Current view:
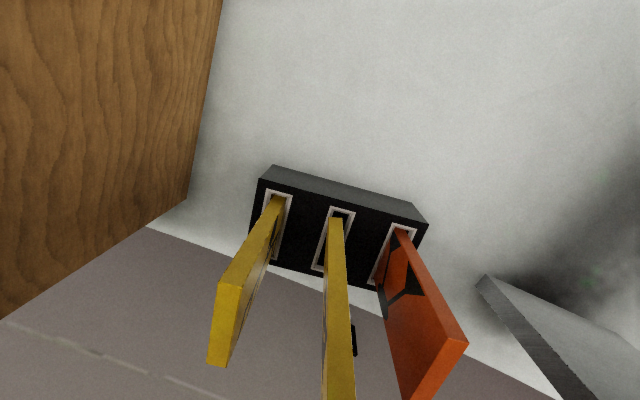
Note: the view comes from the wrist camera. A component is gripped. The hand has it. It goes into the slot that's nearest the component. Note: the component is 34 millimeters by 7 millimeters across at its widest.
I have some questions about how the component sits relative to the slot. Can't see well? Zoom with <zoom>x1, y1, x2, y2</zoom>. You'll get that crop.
<zoom>170, 100, 470, 400</zoom>
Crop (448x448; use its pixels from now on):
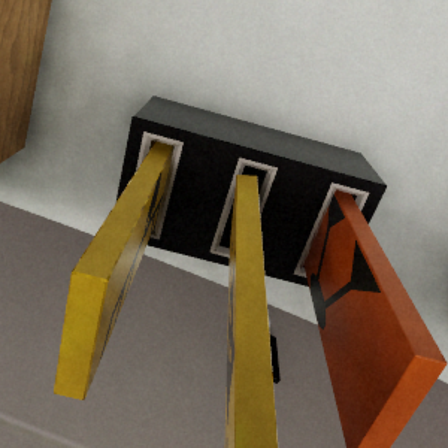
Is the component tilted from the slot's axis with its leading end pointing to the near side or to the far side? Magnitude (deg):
10 degrees to the near side
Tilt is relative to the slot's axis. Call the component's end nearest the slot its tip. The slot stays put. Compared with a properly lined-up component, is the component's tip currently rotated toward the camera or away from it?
The tip is rotated 10° toward the camera.
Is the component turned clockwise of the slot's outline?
No.
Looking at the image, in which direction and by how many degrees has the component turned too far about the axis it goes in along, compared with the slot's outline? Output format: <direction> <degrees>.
counterclockwise 11
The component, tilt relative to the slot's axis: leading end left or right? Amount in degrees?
1 degree left
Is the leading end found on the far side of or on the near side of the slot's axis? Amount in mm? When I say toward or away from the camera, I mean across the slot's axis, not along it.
2.1 mm to the near side
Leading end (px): (242, 214)
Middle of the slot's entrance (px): (241, 212)
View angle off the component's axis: 40 degrees
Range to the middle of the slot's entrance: 14.0 cm
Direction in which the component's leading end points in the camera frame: [0.03, -0.51, 0.86]
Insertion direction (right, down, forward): [0.05, -0.36, 0.93]
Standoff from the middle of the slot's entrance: 4.8 mm
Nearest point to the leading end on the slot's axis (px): (241, 219)
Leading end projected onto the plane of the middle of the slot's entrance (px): (242, 207)
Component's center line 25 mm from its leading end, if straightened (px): (242, 258)
